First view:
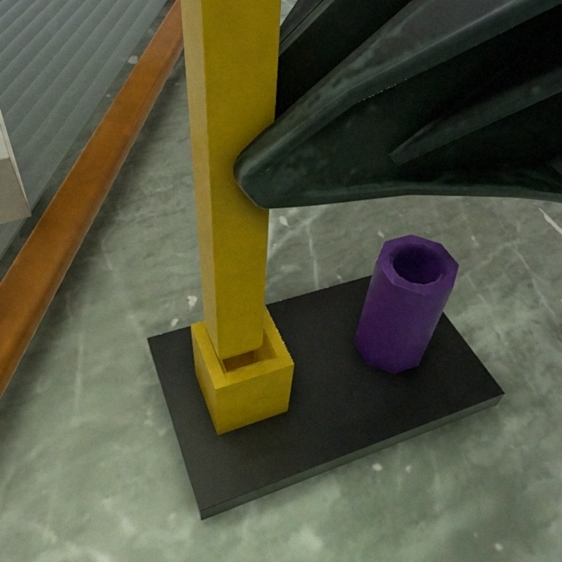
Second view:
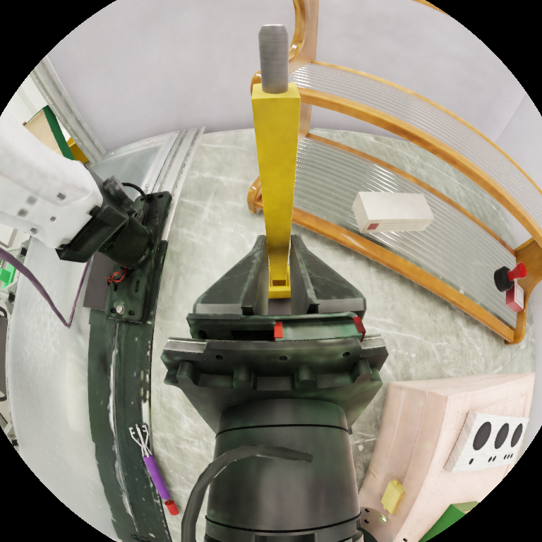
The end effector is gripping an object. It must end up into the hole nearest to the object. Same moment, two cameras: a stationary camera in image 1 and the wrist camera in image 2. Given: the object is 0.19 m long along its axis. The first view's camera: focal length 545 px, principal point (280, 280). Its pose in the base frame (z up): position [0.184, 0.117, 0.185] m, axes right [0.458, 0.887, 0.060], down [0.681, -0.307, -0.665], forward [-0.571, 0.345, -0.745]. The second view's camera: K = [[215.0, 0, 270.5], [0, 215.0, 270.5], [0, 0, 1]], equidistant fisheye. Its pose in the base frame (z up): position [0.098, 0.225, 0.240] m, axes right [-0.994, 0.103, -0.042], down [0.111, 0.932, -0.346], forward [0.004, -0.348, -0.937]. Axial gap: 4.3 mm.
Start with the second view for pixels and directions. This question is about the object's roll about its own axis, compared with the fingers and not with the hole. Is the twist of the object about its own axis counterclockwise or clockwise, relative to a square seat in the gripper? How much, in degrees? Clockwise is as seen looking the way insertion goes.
counterclockwise, 1°

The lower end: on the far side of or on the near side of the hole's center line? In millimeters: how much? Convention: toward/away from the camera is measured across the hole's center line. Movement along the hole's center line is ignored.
far side, 3 mm

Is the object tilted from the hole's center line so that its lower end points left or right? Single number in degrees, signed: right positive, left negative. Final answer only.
0

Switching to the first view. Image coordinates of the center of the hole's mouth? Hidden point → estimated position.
(241, 343)

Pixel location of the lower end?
(233, 339)

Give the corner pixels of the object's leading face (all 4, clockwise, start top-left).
(206, 329), (245, 318), (260, 349), (219, 362)

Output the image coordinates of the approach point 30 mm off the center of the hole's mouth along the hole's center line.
(242, 281)

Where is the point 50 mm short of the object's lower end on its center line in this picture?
(231, 218)

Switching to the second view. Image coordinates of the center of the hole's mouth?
(279, 278)

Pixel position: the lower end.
(278, 273)

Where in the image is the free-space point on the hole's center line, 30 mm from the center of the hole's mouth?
(278, 267)

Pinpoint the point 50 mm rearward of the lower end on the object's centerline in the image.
(278, 251)

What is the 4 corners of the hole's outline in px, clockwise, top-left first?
(270, 270), (287, 269), (288, 286), (270, 286)

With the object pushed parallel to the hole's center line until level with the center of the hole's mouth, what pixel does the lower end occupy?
(278, 275)

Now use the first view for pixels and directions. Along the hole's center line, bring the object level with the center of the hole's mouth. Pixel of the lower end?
(233, 347)

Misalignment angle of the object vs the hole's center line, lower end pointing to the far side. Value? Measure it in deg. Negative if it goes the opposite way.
0
